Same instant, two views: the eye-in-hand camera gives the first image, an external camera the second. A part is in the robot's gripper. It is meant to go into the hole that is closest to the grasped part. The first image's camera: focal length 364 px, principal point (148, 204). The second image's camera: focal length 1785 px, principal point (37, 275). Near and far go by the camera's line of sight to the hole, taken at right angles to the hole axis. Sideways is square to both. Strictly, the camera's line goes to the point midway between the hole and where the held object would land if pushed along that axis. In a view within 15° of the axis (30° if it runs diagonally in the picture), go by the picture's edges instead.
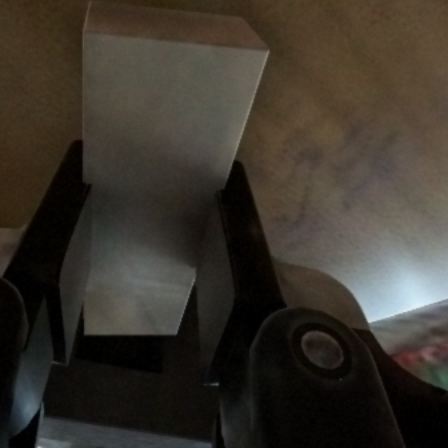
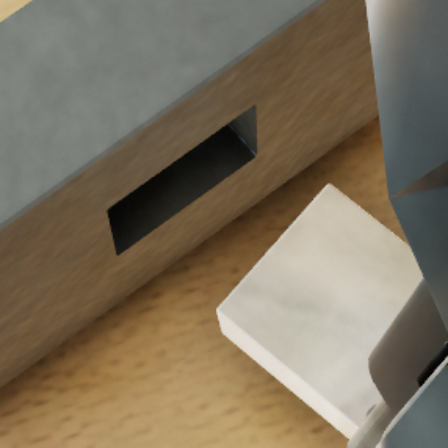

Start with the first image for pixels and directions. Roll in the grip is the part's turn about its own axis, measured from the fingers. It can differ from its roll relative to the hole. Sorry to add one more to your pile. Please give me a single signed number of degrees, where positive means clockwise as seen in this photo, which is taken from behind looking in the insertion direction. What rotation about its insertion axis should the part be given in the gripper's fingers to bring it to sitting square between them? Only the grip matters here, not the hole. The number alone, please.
8
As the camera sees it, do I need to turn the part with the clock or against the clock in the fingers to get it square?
with
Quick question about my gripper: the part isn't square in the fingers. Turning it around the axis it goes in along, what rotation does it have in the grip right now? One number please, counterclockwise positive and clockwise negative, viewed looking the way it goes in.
8°
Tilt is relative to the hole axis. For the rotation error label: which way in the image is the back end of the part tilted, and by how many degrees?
Left, 12°
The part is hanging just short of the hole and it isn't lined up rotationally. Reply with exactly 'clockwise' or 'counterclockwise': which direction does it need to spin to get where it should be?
clockwise
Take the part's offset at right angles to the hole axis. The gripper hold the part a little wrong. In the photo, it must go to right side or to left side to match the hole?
Right side
